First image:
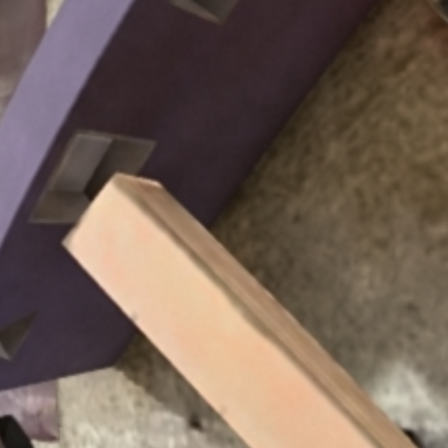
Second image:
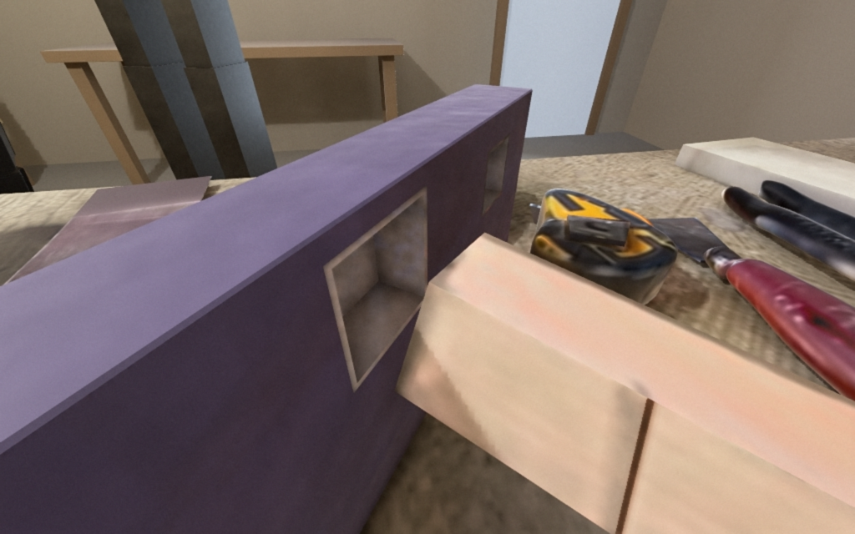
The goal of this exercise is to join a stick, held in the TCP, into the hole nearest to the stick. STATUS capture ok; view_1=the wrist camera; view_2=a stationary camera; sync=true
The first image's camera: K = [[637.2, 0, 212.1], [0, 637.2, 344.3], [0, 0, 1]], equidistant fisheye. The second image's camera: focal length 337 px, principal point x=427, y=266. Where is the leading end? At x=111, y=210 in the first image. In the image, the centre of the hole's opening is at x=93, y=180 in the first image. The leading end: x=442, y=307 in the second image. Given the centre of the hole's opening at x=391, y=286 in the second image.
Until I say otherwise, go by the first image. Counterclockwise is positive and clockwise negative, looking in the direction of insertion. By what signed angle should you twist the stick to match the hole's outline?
+11.3°

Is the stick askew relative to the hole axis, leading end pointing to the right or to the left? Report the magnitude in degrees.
Left, 3.5°

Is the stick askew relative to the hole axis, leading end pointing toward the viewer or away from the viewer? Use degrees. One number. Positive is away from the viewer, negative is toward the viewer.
-10.1

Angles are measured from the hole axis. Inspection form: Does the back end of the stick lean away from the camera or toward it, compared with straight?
The back end leans 10.1° away from the camera.

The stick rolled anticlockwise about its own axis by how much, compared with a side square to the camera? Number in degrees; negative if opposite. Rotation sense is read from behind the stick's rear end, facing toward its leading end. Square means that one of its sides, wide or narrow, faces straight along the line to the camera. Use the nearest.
18.2

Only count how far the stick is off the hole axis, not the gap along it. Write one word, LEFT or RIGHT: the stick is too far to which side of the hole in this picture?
LEFT

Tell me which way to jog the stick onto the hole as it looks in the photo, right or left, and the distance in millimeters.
Right, 1.8 millimeters
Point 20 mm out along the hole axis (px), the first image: x=128, y=221
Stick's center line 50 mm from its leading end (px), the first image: x=226, y=330
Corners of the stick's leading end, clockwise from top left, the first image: x=116, y=172, x=157, y=182, x=107, y=243, x=61, y=242
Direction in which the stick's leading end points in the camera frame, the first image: [-0.68, -0.72, 0.16]
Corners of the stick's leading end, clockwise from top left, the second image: x=428, y=281, x=484, y=232, x=449, y=322, x=394, y=390
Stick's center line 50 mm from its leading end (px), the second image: x=712, y=455
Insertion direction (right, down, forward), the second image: [-0.88, -0.28, 0.37]
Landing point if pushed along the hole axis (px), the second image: x=387, y=287
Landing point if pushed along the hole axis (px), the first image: x=88, y=184
